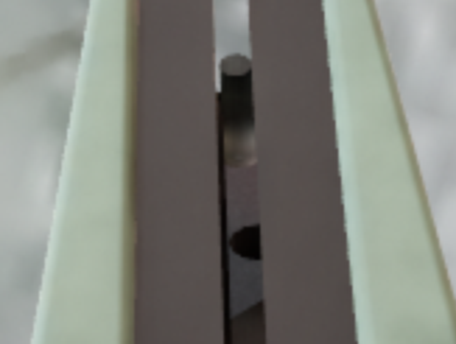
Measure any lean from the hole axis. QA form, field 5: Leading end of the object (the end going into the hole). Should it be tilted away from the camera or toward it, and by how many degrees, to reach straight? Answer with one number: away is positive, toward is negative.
-12.5°
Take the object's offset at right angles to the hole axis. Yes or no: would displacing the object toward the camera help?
Yes
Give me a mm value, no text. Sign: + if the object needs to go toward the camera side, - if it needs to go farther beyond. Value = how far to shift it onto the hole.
2.3
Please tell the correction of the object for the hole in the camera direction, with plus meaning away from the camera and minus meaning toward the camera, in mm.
-2.3 mm
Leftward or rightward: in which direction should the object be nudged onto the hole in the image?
Rightward
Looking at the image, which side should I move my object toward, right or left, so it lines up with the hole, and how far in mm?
Right, 1.7 mm
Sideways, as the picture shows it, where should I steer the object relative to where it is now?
Further right
